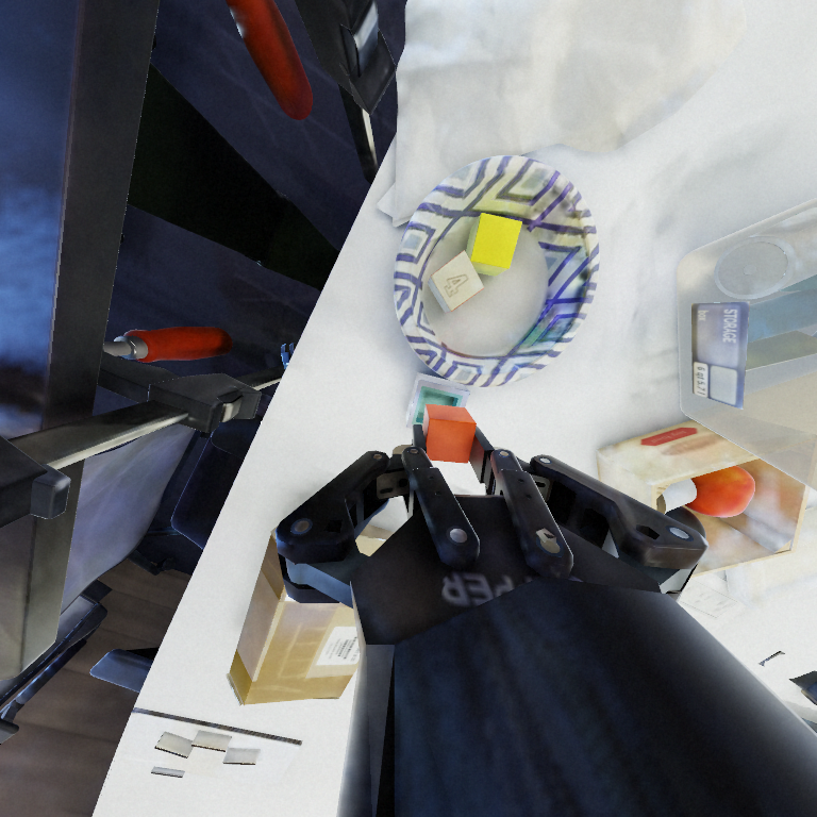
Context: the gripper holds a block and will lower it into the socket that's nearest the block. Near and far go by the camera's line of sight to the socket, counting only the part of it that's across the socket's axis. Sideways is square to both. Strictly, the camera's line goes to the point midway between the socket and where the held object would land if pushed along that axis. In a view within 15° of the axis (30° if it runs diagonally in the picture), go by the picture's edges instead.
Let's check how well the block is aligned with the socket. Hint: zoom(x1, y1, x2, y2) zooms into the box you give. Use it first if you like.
zoom(390, 350, 500, 460)
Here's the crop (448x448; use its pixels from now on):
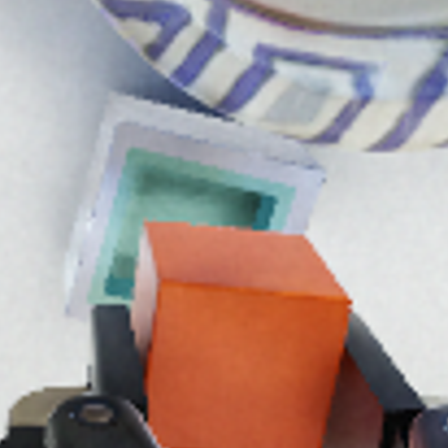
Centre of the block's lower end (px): [213, 301]
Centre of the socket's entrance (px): [189, 246]
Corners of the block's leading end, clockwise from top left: [143, 217], [307, 234], [279, 379], [123, 365]
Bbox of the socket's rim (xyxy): [102, 163, 278, 324]
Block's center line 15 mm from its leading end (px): [226, 335]
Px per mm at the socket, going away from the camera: 4.4
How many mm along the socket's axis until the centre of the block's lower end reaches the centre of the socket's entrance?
Hard to tell at this size: roughly 27 to 50 mm. A closer look would settle it.
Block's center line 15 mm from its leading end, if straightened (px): [226, 334]
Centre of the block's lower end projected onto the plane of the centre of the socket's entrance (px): [192, 244]
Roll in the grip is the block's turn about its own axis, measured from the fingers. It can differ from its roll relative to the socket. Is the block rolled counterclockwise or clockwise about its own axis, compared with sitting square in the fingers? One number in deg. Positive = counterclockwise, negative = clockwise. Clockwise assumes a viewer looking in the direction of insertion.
-4
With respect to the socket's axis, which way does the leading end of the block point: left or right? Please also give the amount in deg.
0 degrees
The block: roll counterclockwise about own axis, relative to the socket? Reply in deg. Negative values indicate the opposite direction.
8
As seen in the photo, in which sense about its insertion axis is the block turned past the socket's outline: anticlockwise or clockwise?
anticlockwise
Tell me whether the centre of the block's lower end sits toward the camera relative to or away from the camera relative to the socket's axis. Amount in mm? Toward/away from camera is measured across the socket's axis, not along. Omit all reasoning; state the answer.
Toward, 0.1 mm
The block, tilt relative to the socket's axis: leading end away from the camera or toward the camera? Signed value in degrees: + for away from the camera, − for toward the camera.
0
